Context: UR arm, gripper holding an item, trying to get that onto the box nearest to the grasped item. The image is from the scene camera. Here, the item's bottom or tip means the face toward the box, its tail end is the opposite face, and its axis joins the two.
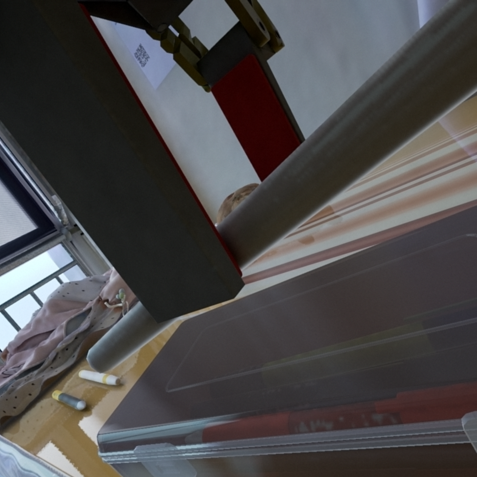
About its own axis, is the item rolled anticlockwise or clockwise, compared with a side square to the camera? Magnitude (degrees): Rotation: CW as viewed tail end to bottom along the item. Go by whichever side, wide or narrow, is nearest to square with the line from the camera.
clockwise, 29 degrees
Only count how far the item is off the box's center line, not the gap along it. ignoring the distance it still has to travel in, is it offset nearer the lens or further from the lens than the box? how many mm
nearer the lens, 7.0 mm
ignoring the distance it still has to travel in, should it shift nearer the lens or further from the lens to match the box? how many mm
further from the lens, 7.0 mm
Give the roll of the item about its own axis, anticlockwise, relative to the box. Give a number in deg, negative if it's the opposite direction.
-3
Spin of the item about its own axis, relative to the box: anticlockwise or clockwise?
clockwise
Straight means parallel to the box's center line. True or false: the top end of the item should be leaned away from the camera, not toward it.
False
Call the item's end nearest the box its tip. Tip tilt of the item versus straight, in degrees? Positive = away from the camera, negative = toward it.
-9°
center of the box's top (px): [298, 319]
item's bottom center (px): [271, 231]
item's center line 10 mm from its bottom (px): [250, 207]
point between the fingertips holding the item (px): [279, 251]
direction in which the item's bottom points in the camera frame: [0.66, 0.75, 0.02]
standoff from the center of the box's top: 34.4 mm
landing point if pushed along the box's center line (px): [325, 315]
